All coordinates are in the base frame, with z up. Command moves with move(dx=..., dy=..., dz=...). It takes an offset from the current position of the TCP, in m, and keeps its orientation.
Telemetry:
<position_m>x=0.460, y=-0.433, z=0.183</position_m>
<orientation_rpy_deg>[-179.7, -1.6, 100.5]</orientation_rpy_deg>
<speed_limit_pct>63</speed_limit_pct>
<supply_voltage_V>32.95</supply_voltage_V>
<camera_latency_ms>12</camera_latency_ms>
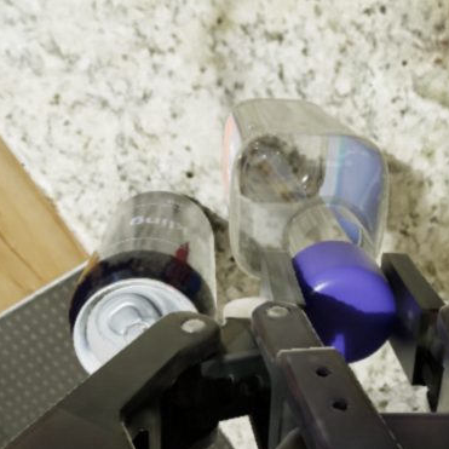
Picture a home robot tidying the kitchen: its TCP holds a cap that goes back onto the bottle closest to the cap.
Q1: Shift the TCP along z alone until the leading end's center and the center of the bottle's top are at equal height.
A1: move(dx=0.000, dy=0.000, dz=-0.012)

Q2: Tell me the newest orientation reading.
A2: [-179.7, -1.6, 100.5]
